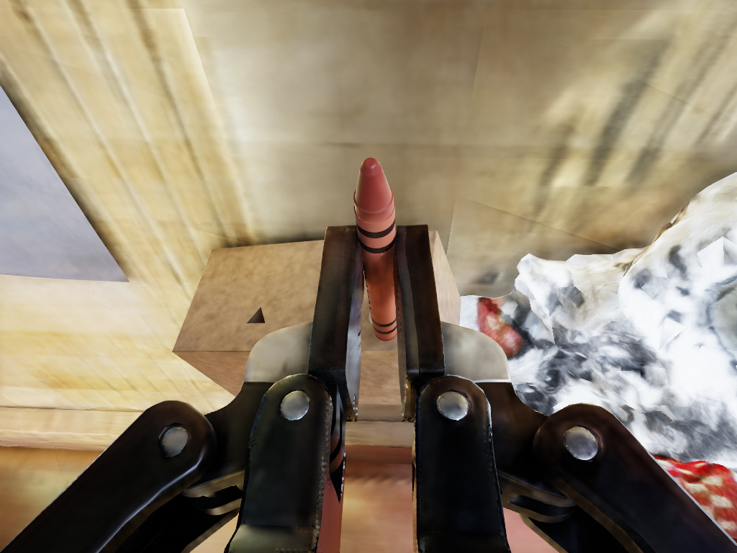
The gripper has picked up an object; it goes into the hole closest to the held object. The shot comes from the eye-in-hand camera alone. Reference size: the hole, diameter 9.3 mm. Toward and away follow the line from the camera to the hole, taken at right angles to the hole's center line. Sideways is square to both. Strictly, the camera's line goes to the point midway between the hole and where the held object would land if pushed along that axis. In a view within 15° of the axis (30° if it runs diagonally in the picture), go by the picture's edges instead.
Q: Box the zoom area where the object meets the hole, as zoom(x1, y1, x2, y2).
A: zoom(300, 270, 430, 400)
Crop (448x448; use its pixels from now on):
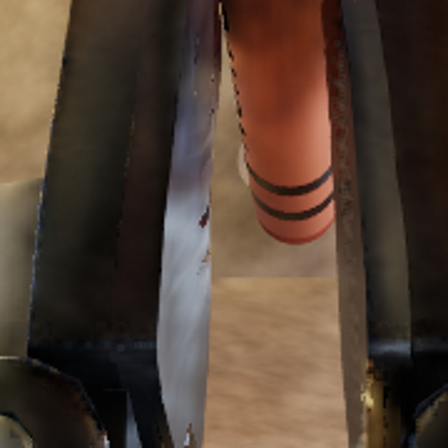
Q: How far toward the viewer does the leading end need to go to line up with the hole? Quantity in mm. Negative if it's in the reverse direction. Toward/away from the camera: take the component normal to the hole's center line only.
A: -9
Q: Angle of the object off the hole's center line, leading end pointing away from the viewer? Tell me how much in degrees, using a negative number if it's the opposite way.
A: 15.9
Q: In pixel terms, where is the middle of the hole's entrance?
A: (283, 153)
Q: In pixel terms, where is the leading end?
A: (296, 208)
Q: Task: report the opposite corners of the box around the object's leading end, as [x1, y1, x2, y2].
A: [256, 170, 336, 246]
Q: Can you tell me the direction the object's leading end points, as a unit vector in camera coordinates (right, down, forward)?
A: [0.06, 0.43, 0.90]
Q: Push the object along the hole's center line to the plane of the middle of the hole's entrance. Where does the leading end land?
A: (307, 225)
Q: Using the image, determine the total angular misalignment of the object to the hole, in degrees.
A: 18.1 degrees
